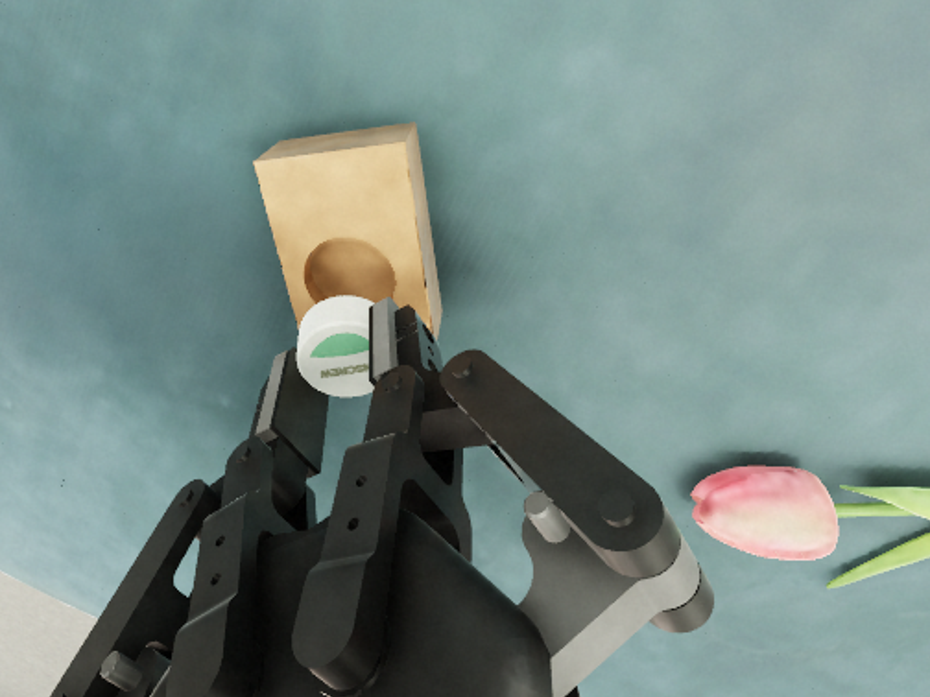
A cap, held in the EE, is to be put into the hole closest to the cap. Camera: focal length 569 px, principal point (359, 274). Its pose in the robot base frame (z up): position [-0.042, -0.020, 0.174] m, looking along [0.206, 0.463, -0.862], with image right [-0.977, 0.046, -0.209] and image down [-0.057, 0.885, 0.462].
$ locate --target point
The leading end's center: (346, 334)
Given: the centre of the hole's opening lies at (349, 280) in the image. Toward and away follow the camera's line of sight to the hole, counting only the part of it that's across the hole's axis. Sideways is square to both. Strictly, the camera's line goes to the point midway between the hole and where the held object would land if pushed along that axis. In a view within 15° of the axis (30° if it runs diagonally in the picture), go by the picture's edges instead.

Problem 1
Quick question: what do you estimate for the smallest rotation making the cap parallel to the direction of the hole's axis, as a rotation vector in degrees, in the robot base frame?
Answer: [5, 12, 0]
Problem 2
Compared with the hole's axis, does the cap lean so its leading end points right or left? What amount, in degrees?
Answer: 13° left
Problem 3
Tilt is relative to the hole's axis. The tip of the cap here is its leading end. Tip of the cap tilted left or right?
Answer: Left
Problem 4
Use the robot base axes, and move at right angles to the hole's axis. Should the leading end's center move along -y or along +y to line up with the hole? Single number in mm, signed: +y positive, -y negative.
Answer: -9.7
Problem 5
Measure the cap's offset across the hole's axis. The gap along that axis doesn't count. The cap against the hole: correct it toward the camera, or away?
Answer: toward the camera
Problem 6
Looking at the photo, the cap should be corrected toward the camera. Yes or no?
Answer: Yes
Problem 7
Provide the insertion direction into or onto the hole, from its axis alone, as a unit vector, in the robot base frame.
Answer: [0.00, 0.00, -1.00]
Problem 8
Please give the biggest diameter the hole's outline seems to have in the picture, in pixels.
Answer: 94
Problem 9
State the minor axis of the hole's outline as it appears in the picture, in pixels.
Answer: 80
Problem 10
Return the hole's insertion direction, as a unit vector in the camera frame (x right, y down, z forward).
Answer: [0.21, -0.46, 0.86]
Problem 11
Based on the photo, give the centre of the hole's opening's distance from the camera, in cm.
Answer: 20.3 cm
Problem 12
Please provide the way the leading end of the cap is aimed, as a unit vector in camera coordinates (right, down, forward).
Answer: [0.00, -0.53, 0.85]
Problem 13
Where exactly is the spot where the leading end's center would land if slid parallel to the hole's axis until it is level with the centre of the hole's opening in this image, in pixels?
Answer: (359, 304)
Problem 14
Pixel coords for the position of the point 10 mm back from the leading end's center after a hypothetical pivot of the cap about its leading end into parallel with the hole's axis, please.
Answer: (339, 352)
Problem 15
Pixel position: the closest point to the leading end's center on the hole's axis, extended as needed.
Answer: (335, 309)
